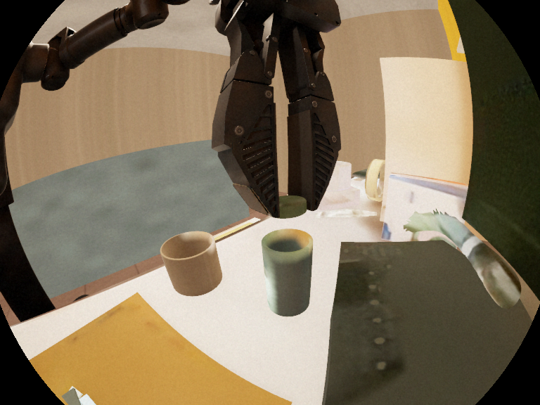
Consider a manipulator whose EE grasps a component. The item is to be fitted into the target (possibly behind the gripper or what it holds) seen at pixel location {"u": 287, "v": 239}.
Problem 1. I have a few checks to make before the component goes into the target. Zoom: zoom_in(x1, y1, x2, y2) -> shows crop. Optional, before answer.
zoom_in(250, 200, 360, 310)
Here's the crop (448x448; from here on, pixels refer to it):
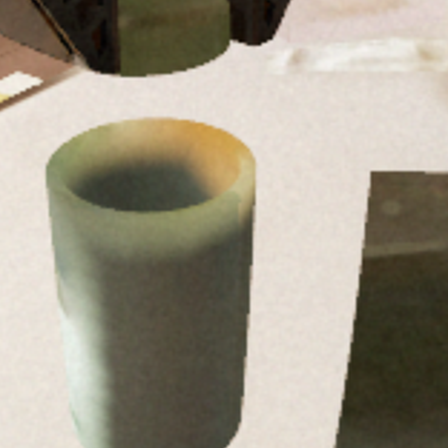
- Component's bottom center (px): [148, 46]
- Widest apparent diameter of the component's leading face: 164 px
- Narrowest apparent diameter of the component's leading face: 56 px
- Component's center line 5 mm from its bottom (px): [146, 16]
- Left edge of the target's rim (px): [58, 165]
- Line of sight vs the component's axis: 70 degrees

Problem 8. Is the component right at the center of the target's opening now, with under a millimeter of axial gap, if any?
No
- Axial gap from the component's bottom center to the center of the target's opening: 25.7 mm
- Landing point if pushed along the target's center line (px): [153, 185]

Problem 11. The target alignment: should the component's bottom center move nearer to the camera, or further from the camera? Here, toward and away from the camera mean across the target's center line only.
Further

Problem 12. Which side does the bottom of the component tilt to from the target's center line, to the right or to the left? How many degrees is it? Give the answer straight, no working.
2 degrees right
